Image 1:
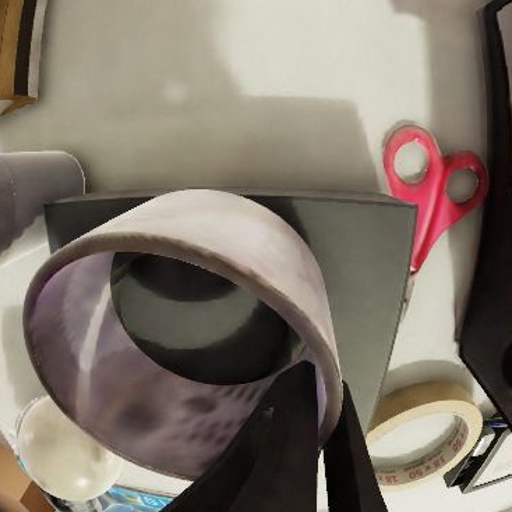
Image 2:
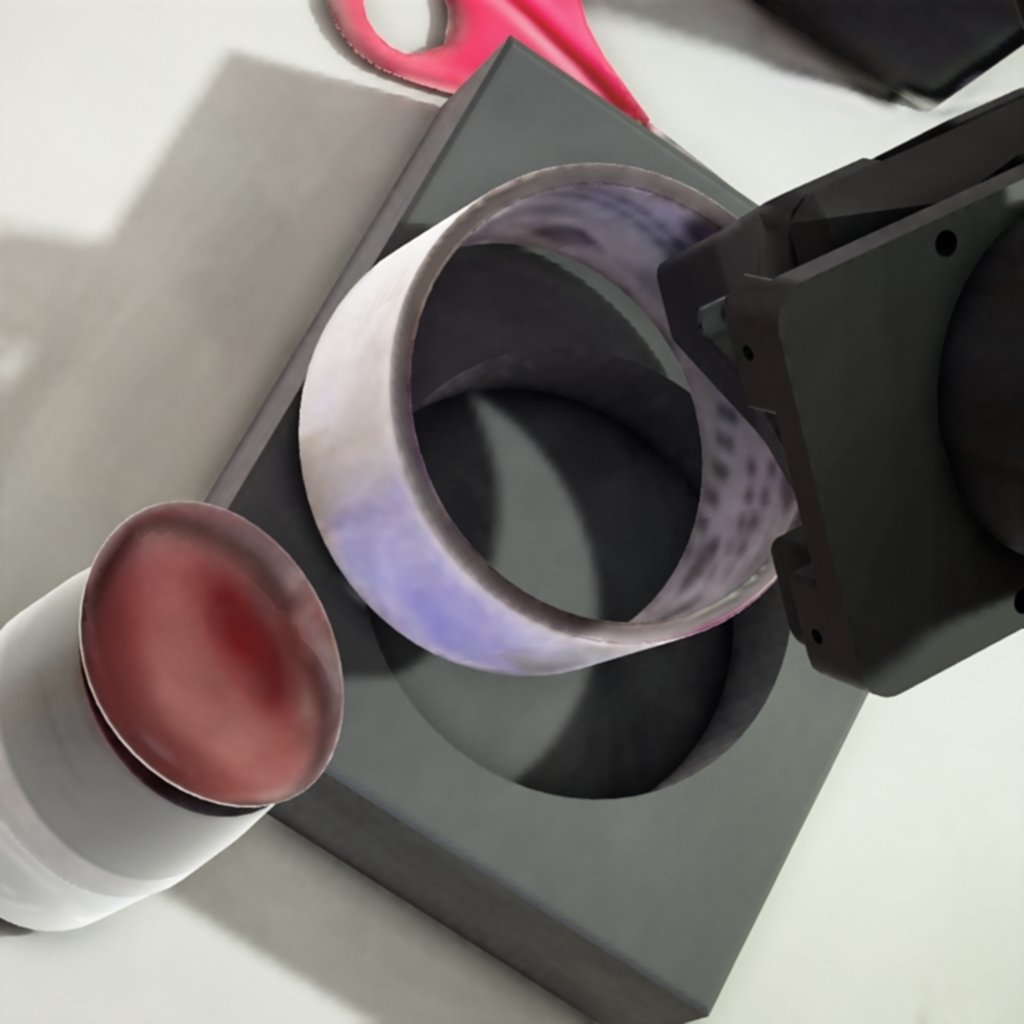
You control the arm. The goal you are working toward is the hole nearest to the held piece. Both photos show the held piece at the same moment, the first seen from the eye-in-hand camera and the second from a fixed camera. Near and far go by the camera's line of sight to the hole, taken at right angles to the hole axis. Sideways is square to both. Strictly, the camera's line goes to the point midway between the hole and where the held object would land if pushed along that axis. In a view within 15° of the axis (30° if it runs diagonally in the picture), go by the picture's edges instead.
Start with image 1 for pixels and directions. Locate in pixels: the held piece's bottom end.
(205, 307)

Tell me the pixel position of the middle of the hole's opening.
(186, 351)

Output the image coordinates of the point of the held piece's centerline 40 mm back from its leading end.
(166, 393)

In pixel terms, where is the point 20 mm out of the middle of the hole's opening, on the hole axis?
(171, 384)

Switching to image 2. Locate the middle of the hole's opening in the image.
(581, 570)

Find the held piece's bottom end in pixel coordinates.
(513, 448)

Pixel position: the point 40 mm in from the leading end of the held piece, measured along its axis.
(612, 404)

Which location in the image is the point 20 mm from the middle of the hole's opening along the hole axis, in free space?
(625, 543)

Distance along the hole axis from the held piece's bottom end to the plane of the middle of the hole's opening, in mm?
4.5 mm

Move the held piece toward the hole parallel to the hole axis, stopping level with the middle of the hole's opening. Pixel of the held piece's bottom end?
(504, 455)

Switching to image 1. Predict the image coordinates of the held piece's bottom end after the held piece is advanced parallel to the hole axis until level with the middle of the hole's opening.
(208, 302)

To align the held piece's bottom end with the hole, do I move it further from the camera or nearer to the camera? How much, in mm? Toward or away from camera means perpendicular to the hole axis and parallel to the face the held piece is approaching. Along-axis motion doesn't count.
Further, 24.2 mm

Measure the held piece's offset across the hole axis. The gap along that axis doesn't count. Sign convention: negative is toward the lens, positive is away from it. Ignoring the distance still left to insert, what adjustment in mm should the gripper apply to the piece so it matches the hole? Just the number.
24.2

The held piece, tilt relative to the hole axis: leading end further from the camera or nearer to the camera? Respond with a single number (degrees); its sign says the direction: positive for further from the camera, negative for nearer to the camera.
-5

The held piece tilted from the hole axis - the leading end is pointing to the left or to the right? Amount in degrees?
0°
